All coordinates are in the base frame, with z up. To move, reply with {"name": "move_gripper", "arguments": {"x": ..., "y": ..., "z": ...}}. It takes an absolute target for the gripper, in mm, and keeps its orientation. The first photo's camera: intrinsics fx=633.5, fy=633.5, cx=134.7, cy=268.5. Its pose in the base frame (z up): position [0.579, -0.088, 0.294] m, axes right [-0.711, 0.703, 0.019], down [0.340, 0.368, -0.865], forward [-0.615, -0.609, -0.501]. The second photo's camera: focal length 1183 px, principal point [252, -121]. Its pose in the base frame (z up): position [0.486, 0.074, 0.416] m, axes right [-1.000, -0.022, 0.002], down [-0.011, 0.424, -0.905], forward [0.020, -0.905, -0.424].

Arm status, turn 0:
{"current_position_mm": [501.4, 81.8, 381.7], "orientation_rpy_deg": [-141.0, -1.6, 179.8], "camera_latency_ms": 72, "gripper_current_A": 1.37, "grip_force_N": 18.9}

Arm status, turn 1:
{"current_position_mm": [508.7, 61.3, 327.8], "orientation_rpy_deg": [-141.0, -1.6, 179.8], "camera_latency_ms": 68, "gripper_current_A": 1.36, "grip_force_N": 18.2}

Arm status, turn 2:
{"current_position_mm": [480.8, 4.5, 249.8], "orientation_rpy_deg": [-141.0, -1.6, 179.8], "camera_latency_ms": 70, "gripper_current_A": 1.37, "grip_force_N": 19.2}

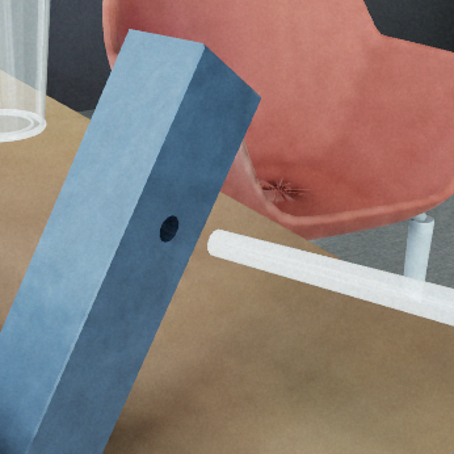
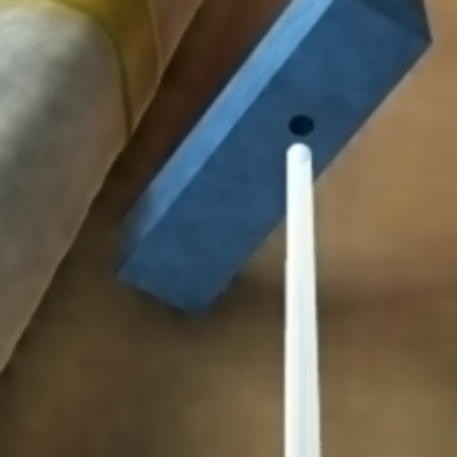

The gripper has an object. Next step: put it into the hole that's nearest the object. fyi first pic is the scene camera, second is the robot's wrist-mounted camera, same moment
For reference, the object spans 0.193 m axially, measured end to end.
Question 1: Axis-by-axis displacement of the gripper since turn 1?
[-27.9, -56.8, -78.0]
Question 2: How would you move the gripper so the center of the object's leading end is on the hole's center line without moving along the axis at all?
{"name": "move_gripper", "arguments": {"x": 480.0, "y": 4.5, "z": 247.5}}
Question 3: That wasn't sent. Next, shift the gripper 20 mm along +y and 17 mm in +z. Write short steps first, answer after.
Now at [480.8, 4.5, 249.8]
Move by [0.0, 20.0, 17.0]
x: 480.8 + 0.0 = 480.8
y: 4.5 + 20.0 = 24.5
z: 249.8 + 17.0 = 266.8
So: {"name": "move_gripper", "arguments": {"x": 480.8, "y": 24.5, "z": 266.8}}
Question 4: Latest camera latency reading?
70 ms
